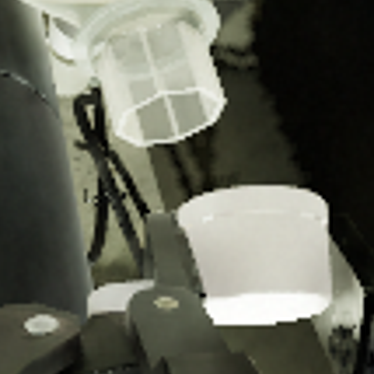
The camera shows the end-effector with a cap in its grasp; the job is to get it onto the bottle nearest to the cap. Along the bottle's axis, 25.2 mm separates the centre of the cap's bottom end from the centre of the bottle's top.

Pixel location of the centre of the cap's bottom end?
[251, 211]
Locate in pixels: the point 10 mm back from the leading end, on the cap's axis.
[254, 260]
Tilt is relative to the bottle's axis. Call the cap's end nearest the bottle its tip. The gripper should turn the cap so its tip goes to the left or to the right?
So the tip goes to the left.
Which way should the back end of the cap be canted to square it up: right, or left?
It should be canted right.
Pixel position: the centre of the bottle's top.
[170, 118]
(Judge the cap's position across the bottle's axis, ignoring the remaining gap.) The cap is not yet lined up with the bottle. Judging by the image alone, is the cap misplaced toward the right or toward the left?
Toward the right
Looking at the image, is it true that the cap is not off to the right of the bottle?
No
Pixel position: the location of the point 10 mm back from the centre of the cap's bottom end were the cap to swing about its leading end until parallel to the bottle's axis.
[266, 258]
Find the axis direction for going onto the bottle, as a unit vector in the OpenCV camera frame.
[-0.23, -0.90, 0.36]
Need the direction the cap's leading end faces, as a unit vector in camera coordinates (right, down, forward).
[-0.01, -0.95, 0.31]
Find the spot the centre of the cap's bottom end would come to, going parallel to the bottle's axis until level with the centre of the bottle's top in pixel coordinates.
[216, 100]
